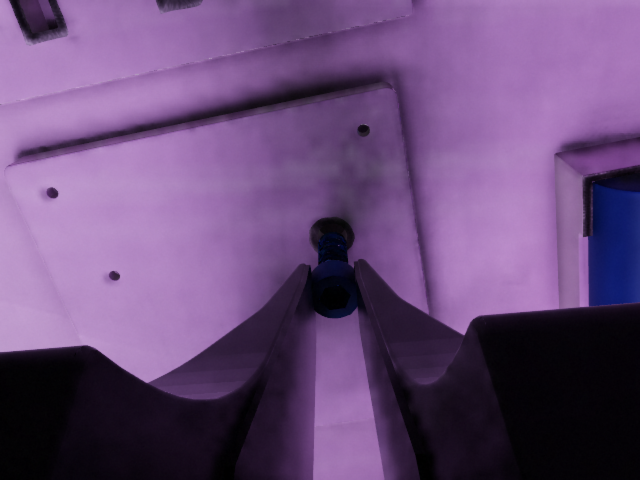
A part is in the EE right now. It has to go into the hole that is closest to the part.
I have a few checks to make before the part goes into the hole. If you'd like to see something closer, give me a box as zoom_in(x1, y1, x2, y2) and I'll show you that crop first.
zoom_in(280, 220, 390, 330)
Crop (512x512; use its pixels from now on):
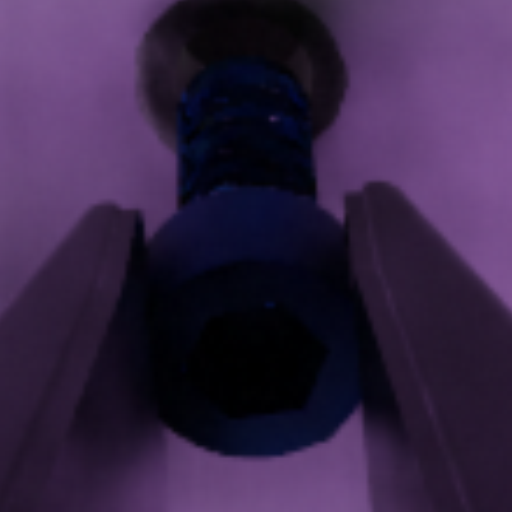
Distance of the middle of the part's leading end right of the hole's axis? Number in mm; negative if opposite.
0.0
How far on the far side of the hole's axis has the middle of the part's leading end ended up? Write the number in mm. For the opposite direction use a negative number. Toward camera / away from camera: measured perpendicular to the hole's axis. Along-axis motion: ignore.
0.3
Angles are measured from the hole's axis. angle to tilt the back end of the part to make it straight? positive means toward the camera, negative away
+2°
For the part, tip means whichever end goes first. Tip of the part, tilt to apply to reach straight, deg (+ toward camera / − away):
-2°
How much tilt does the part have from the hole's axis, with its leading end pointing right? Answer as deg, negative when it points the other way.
-1
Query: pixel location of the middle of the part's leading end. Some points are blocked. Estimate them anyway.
x=243, y=110
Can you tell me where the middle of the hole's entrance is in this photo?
x=243, y=80
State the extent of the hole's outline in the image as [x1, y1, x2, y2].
[174, 16, 312, 141]
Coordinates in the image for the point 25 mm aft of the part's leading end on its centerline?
x=253, y=329
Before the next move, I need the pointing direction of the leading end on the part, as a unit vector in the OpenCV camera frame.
[0.00, -0.46, 0.89]
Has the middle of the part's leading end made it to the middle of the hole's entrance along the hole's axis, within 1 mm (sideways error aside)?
no
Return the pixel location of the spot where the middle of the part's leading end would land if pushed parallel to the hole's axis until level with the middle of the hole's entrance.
x=242, y=84
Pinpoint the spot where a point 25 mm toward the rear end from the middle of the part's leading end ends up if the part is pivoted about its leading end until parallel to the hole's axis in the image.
x=248, y=312
